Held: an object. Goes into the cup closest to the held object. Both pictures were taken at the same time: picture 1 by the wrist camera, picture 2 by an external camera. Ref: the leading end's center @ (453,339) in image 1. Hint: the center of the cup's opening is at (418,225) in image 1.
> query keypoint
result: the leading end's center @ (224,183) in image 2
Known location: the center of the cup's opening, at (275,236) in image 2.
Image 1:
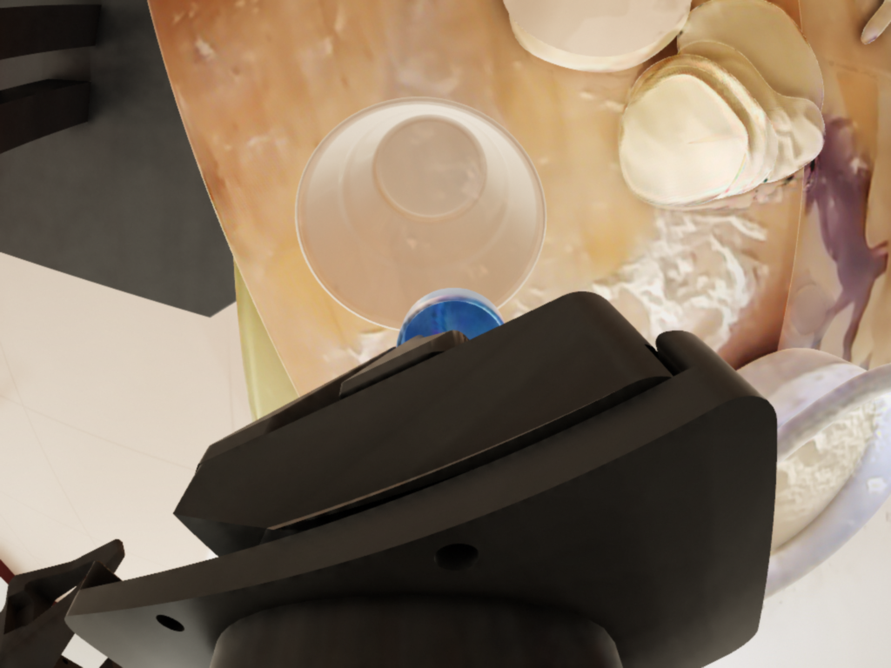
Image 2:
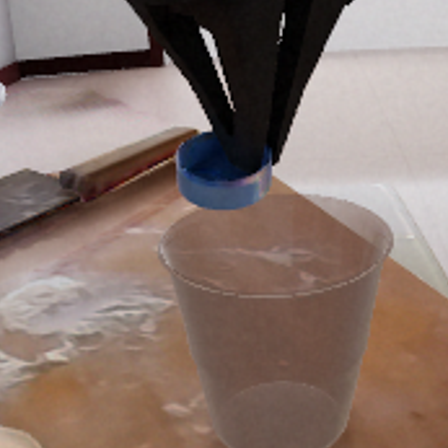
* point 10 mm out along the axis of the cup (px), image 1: (416,238)
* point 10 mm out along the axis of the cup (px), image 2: (273,206)
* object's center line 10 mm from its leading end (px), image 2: (223,159)
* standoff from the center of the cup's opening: 6.8 mm
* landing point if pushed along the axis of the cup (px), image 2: (226,201)
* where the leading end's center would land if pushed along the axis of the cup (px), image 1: (453,328)

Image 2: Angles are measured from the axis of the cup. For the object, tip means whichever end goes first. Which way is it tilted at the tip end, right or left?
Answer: left

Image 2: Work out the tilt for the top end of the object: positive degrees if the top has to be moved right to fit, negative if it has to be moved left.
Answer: -2.7°

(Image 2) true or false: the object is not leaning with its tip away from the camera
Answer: false

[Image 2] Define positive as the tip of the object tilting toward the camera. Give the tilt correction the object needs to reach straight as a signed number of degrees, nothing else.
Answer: 15.6

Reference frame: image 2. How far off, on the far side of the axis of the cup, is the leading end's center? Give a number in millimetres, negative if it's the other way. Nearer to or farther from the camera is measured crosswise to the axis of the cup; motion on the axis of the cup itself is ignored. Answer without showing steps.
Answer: 32.8

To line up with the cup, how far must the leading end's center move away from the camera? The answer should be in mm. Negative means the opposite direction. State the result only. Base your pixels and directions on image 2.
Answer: -32.8

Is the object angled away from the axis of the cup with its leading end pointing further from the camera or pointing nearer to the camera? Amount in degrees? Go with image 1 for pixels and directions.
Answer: 15.8° further

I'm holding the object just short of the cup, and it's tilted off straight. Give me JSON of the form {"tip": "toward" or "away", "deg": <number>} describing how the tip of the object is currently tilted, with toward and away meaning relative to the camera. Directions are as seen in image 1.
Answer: {"tip": "away", "deg": 15.8}
